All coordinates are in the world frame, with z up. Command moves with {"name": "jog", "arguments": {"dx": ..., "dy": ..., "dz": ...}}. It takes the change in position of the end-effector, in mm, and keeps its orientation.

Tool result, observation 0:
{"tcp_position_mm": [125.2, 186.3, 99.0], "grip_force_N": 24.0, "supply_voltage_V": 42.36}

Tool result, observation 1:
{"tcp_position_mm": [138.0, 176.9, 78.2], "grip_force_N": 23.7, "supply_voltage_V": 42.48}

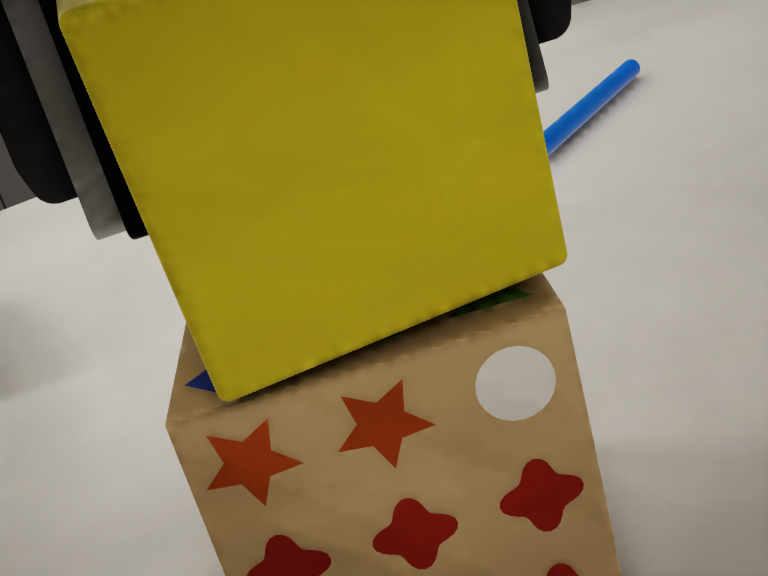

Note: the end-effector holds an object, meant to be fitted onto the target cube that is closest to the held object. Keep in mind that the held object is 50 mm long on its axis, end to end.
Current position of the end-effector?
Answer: [138.0, 176.9, 78.2]
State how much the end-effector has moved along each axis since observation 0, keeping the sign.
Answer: [12.8, -9.4, -20.8]
